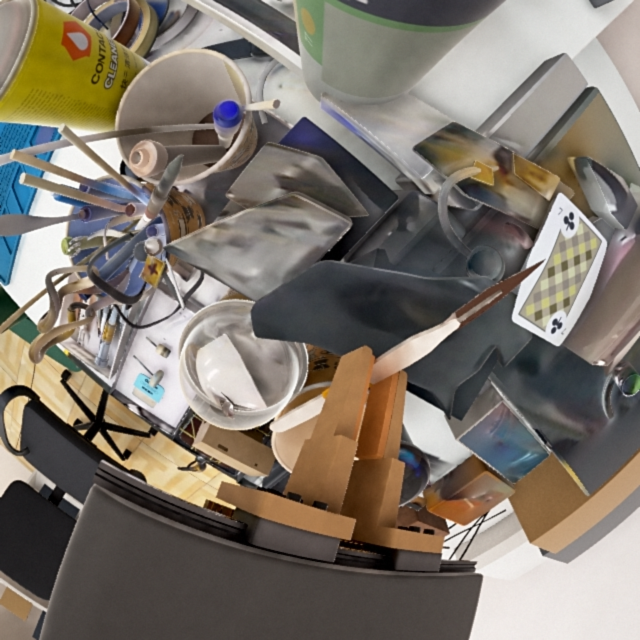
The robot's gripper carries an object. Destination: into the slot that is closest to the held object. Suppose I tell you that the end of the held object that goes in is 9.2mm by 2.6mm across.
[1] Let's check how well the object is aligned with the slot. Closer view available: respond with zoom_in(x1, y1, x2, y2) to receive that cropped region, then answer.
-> zoom_in(210, 370, 350, 510)
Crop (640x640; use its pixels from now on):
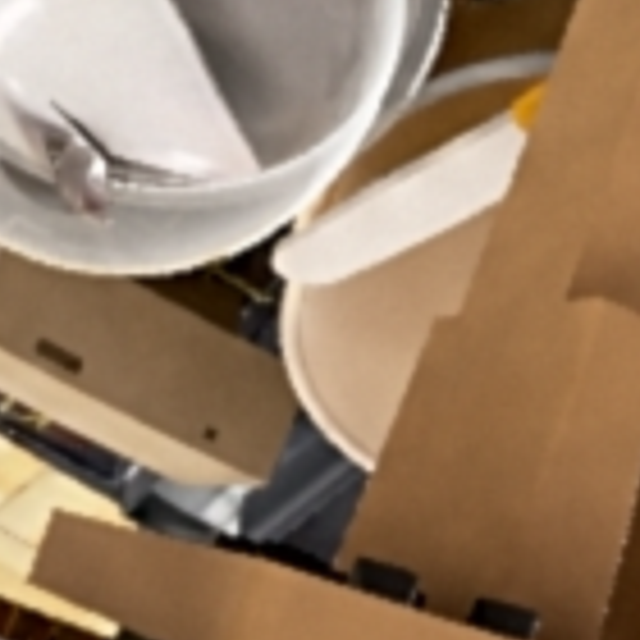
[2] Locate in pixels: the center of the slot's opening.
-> (59,356)
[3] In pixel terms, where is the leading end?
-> (288,270)
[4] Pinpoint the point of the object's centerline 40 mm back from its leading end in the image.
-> (479,165)
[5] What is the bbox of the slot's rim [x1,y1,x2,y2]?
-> [34, 338, 82, 374]
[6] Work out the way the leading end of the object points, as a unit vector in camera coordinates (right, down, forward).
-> [-0.59, 0.51, 0.62]
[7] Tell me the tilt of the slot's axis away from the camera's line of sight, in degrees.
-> 15°
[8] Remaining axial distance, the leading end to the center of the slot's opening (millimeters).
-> Hard to tell when looking along the axis: probably 113 to 144 mm. A look from the side would help.
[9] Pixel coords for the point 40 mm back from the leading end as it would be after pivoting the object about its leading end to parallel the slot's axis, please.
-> (445,215)
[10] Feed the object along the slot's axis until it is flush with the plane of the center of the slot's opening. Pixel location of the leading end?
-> (52,347)
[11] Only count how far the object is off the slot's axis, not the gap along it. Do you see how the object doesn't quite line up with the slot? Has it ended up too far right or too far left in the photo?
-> It's ended up too far left.
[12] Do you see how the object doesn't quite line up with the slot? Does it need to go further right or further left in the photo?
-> It needs to go further right.
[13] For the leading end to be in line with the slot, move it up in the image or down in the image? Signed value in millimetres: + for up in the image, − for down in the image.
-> -2
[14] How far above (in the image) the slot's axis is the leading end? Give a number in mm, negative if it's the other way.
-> 2
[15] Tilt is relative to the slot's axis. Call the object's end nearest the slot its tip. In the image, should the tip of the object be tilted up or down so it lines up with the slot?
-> up
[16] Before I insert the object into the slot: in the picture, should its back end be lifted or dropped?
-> Dropped
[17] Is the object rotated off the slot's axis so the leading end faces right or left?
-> Left
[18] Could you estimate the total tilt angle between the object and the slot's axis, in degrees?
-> 10°
